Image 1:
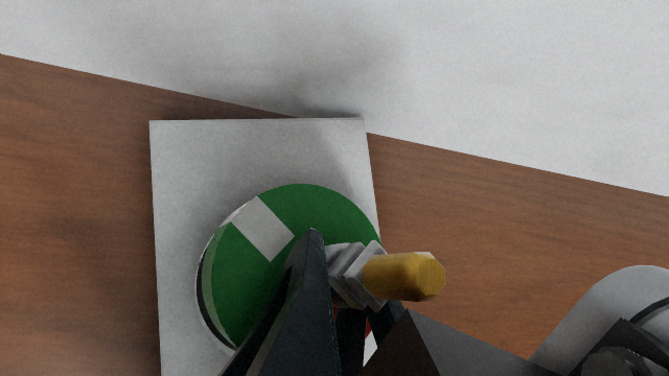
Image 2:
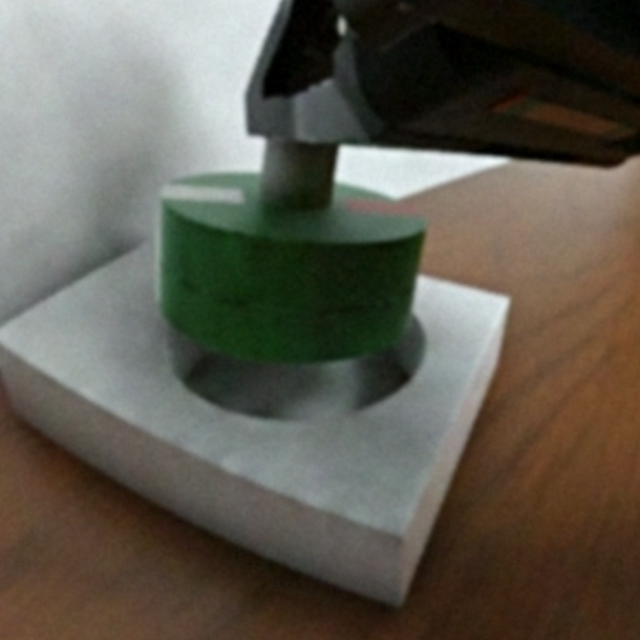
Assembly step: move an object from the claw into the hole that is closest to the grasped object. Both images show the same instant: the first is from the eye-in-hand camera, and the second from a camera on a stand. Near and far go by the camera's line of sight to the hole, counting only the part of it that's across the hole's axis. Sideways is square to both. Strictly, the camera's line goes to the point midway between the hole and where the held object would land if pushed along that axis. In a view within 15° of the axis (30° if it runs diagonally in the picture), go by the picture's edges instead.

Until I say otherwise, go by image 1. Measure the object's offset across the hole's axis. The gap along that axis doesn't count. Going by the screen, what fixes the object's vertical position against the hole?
Bring it lower
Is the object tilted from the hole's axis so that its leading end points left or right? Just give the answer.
Left
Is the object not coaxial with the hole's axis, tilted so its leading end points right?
No
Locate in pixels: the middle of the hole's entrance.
(280, 282)
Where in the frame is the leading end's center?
(285, 274)
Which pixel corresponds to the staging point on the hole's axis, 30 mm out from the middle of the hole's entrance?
(292, 284)
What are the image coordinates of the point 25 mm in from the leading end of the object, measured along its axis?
(304, 274)
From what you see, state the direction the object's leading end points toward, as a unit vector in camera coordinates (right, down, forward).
[-0.41, 0.18, 0.89]
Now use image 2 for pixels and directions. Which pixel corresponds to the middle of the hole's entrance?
(294, 331)
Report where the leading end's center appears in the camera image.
(285, 299)
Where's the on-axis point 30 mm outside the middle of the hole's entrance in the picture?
(295, 230)
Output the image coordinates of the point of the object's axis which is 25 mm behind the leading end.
(293, 211)
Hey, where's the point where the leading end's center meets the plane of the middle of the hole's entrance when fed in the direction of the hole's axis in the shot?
(285, 325)
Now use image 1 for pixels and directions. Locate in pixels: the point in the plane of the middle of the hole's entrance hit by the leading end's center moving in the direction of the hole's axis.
(282, 273)
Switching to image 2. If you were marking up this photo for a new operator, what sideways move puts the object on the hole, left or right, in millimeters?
Right, 2.7 mm
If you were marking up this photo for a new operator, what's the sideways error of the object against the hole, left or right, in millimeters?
Left, 2.7 mm
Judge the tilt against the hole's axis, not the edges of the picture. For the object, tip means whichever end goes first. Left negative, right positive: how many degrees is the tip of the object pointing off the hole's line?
-5°
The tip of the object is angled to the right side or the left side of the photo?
It is angled to the left side.
